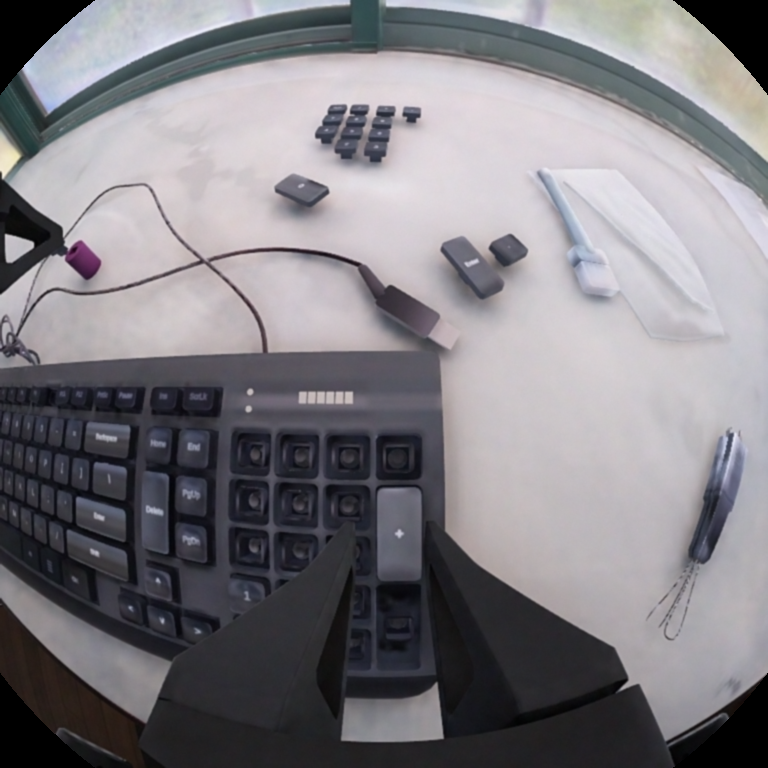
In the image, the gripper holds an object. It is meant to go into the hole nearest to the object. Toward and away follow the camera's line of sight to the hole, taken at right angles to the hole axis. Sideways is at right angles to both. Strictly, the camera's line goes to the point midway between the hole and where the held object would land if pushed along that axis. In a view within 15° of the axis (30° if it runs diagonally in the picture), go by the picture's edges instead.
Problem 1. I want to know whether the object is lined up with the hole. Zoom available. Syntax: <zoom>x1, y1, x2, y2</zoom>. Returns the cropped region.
<zoom>10, 210, 110, 310</zoom>
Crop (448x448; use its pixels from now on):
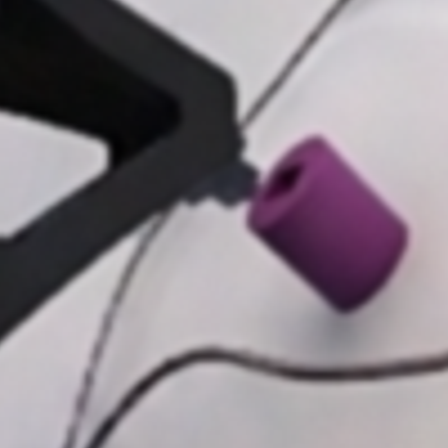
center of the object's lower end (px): x=244, y=190
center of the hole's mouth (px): x=284, y=181
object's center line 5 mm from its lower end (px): x=225, y=177
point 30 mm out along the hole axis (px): x=182, y=75
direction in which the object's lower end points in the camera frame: [0.00, 0.17, 0.99]
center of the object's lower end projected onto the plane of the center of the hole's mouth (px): x=261, y=206
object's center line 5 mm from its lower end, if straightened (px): x=227, y=173
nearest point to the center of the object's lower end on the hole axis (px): x=268, y=165

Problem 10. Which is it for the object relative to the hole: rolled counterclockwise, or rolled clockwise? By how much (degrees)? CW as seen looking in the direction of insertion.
Hard to tell from this view: probably between 30° clockwise and 11° counterclockwise. I'd look again from closer, or from another side.

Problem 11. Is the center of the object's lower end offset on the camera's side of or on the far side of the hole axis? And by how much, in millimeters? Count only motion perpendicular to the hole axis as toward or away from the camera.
Can't tell exactly from this view: probably between 1 mm to the camera's side and 9 mm to the far side. I'd look again from closer, or from another side.

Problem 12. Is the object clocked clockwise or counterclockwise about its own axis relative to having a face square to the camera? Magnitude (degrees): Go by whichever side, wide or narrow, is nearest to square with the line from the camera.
Can't tell exactly from this view: somewhere between 1° clockwise and 40° counterclockwise. I'd look again from closer, or from another side.
